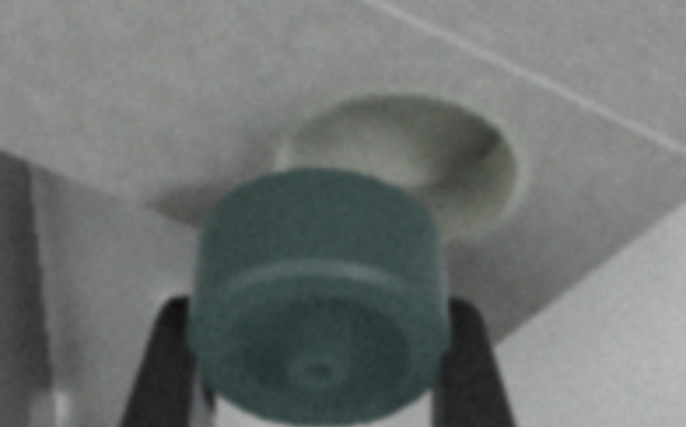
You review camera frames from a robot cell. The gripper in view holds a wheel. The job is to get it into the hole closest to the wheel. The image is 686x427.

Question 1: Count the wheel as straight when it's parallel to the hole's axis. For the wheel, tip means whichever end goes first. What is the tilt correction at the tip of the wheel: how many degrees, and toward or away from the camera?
4° toward the camera
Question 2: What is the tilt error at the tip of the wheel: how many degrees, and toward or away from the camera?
4° away from the camera
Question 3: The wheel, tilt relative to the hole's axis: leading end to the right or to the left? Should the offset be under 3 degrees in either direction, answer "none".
none
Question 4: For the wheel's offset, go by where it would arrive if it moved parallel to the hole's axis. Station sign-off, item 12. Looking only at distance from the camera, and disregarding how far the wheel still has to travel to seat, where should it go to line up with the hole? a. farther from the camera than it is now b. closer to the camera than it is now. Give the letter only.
a
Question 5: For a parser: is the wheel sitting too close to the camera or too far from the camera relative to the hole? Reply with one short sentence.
It is too close to the camera.
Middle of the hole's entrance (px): (394, 175)
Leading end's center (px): (319, 247)
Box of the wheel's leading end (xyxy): [196, 160, 444, 326]
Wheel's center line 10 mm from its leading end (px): (317, 345)
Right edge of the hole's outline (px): (516, 177)
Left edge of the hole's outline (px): (274, 173)
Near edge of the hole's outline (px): (397, 93)
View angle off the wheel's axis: 49 degrees
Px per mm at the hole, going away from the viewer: 7.0
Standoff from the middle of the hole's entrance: 9.4 mm
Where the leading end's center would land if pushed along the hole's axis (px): (322, 161)
